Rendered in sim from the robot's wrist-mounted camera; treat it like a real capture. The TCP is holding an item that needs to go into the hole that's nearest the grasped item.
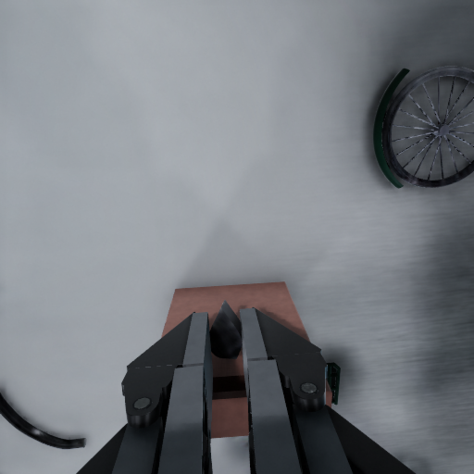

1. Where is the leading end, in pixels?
[227, 354]
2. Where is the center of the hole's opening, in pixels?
[228, 383]
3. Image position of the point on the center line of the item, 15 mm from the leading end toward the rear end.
[225, 324]
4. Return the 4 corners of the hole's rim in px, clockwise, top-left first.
[207, 377], [248, 374], [250, 389], [206, 393]
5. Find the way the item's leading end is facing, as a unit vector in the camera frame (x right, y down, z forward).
[0.02, 0.92, 0.39]
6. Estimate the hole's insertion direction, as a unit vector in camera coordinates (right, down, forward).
[0.05, 0.95, 0.31]
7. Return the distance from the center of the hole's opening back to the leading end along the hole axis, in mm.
6.6 mm
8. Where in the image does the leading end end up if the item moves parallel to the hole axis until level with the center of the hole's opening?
[228, 367]
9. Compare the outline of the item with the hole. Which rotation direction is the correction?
Counterclockwise
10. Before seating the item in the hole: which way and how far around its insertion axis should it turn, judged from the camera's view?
counterclockwise 16°
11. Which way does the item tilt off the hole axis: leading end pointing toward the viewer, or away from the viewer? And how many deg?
away, 5 degrees
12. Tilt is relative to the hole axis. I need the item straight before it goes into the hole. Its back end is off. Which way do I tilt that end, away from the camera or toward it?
Away from the camera.
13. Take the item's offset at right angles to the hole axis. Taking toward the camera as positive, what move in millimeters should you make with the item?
9.2 mm
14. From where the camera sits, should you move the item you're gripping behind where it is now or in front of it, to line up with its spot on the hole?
In front
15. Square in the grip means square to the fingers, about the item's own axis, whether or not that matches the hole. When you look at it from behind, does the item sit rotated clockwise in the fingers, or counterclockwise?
clockwise
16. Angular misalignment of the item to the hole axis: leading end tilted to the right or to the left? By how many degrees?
left, 1 degree
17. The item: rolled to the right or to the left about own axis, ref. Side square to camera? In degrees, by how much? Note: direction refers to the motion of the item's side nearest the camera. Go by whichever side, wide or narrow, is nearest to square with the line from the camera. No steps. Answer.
left, 17 degrees
